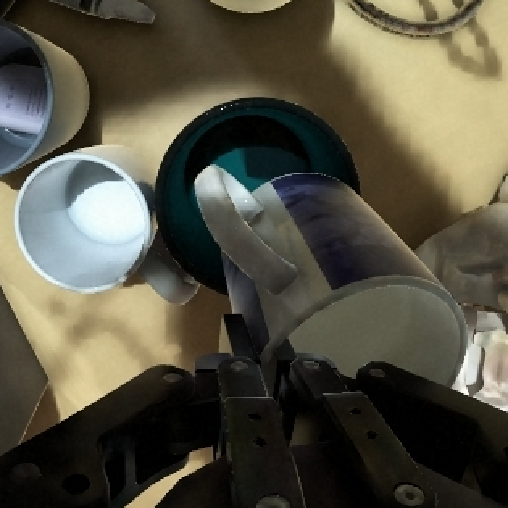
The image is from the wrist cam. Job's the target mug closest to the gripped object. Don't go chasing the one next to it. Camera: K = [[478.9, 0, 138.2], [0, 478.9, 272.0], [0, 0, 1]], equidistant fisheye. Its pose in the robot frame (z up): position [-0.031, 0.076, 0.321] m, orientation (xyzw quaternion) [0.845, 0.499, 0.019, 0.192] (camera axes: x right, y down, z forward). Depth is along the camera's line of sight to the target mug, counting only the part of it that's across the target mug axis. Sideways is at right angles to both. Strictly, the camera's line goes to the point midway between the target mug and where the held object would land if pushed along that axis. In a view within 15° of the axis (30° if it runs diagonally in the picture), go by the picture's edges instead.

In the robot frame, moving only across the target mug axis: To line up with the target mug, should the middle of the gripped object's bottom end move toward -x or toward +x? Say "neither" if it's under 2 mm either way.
-x
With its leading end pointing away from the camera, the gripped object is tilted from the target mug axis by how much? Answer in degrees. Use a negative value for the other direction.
-12
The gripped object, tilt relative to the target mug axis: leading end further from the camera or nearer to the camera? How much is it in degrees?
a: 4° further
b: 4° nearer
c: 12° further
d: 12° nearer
d
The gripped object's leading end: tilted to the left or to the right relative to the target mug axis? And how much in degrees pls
1° left
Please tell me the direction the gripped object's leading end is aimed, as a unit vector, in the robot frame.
[-0.21, -0.02, -0.98]
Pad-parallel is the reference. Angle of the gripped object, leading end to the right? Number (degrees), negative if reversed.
-1
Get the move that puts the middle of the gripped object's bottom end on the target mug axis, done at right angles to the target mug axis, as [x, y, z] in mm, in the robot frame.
[-24.4, -7.8, 0.0]
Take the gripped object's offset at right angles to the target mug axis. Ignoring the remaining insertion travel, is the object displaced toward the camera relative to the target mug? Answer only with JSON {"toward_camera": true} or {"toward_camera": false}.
{"toward_camera": false}
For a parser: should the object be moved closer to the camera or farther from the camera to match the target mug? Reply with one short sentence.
It should be moved closer to the camera.
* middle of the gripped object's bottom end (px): (298, 246)
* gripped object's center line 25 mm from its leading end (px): (312, 273)
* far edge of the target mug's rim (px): (298, 286)
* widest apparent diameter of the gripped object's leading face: 154 px
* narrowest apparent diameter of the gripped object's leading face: 133 px
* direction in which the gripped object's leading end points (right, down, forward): [0.03, -0.51, 0.86]
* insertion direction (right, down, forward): [0.16, -0.34, 0.93]
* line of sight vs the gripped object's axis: 32°
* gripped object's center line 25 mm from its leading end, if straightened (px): (307, 263)
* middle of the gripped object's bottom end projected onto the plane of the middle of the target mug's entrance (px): (295, 240)
